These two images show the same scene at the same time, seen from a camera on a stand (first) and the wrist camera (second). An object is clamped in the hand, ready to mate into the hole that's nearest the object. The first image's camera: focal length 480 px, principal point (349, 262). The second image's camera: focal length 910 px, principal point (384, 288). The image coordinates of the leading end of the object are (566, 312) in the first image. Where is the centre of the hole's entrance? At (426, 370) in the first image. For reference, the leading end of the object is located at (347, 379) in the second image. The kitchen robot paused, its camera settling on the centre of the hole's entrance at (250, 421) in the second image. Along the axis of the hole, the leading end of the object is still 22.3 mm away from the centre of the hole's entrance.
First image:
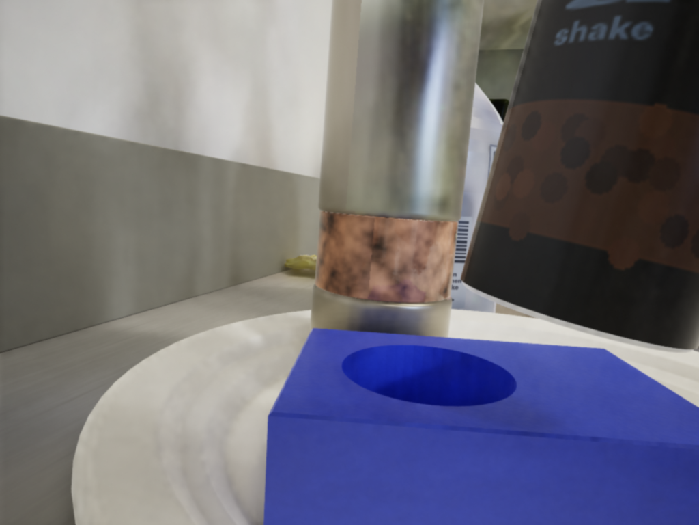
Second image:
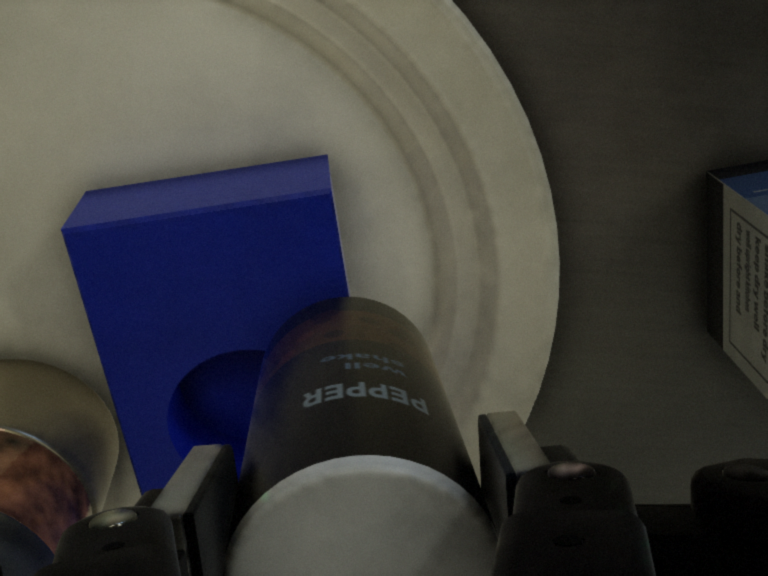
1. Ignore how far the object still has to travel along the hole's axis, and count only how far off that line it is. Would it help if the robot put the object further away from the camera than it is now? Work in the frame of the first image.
Yes
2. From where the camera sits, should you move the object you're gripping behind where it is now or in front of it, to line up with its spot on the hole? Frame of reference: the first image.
Behind
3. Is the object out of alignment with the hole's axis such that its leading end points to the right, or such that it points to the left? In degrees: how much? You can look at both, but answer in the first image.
left, 10°
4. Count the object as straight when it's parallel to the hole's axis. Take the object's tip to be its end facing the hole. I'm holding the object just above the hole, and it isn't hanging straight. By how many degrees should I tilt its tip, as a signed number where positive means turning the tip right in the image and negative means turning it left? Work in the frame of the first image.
10°
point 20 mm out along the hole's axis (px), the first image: (433, 290)
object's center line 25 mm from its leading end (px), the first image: (608, 177)
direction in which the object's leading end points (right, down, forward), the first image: [-0.23, 0.96, 0.13]
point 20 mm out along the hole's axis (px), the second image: (246, 467)
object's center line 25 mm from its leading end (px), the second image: (351, 422)
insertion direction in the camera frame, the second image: [-0.09, -0.41, 0.91]
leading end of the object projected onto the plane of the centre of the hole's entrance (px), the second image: (343, 334)
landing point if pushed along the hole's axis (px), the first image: (553, 428)
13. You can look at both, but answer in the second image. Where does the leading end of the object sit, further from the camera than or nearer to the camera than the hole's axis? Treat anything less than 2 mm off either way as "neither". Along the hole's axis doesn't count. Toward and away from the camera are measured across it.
nearer
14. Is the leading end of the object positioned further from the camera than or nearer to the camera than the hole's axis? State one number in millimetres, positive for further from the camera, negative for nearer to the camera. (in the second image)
-25
